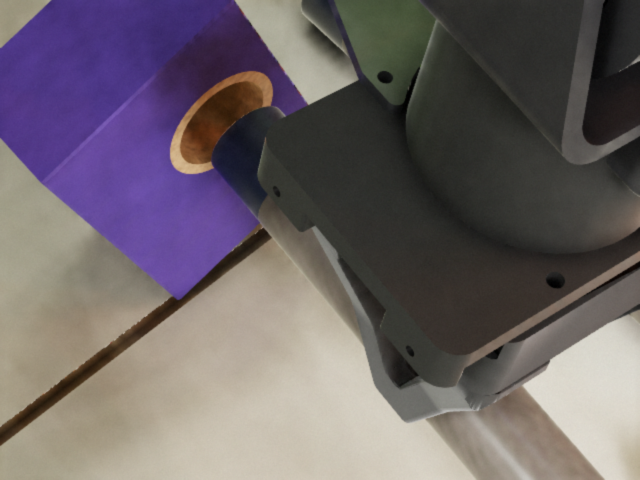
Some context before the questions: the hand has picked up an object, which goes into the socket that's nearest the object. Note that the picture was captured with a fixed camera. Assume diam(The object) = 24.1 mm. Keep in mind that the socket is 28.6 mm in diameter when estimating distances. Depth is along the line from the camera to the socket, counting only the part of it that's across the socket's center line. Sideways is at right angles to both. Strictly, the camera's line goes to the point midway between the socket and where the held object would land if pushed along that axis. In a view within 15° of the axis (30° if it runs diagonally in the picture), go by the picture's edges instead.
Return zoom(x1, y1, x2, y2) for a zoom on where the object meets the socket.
zoom(130, 10, 300, 180)
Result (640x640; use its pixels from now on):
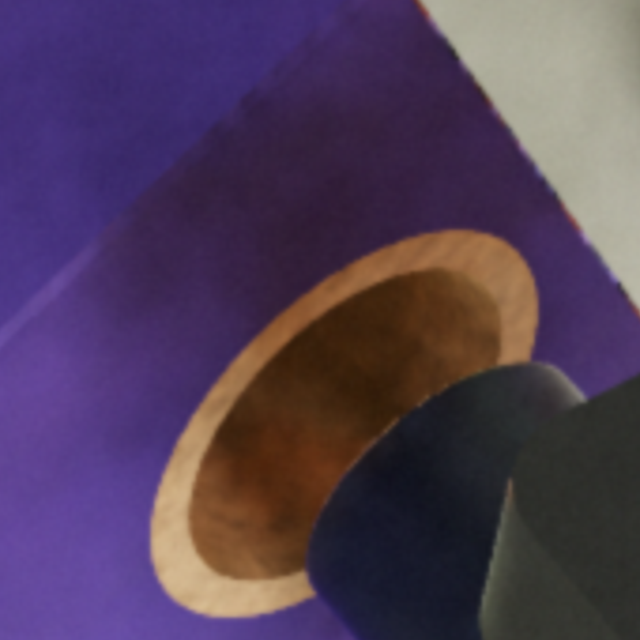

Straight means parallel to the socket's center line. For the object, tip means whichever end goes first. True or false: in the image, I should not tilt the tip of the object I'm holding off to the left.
False

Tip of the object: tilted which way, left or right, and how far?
4° to the right

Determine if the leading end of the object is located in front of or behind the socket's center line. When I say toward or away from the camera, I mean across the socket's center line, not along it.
behind

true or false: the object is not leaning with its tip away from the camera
true

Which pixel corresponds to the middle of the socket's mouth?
(347, 426)

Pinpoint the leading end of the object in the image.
(437, 481)

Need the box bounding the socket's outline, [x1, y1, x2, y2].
[188, 268, 501, 580]

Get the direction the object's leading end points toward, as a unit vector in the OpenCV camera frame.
[-0.60, -0.70, 0.38]

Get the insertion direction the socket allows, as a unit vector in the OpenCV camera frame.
[-0.64, -0.64, 0.43]

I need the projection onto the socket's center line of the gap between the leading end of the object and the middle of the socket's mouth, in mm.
7.1

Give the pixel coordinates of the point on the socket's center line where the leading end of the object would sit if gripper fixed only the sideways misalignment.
(407, 487)

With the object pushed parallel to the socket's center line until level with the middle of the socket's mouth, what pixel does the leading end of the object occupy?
(377, 421)
